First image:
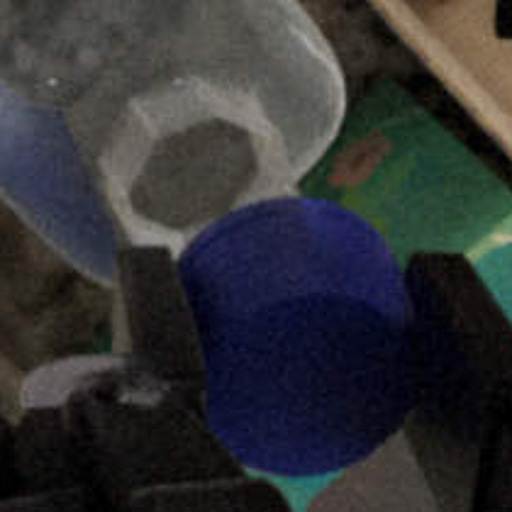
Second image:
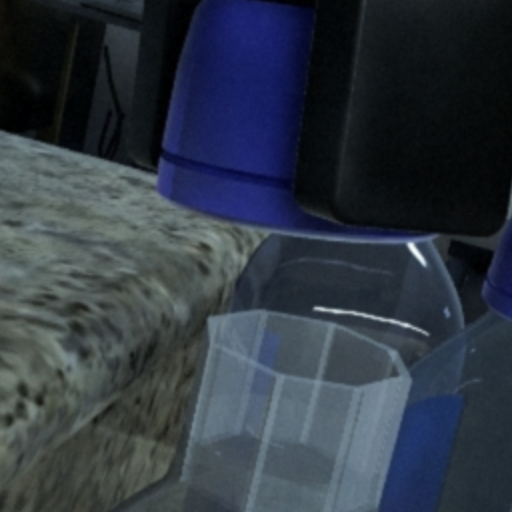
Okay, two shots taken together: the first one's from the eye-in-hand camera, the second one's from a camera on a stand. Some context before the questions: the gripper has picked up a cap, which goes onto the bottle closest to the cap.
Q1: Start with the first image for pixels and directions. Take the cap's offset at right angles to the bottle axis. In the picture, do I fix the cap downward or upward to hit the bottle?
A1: Fix it upward in the picture.
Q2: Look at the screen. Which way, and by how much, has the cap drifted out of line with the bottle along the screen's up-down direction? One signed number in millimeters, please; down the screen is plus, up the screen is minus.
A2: +9.1 mm
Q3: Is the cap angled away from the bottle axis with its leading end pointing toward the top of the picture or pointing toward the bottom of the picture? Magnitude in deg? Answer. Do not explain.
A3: Up, 3 deg
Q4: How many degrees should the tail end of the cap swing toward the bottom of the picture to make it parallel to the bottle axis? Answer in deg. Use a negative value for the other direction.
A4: -3
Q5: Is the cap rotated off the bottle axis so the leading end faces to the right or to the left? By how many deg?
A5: Right, 6 deg
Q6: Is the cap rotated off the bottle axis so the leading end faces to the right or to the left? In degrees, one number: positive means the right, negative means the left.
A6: 6
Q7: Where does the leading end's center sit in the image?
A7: (279, 305)
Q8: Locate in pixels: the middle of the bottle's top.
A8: (208, 196)
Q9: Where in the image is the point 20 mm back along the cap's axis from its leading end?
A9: (307, 382)
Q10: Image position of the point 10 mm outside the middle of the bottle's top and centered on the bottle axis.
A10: (226, 221)
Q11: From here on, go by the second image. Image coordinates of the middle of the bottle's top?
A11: (308, 347)
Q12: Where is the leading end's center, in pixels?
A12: (304, 215)
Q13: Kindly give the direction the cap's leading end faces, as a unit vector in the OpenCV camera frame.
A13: [-0.15, 0.97, 0.19]
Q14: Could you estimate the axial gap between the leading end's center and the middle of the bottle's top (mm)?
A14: 17.7 mm
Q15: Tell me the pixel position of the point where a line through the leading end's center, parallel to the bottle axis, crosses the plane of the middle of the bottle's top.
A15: (268, 366)
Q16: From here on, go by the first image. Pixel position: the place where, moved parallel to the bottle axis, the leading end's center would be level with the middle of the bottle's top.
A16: (244, 255)
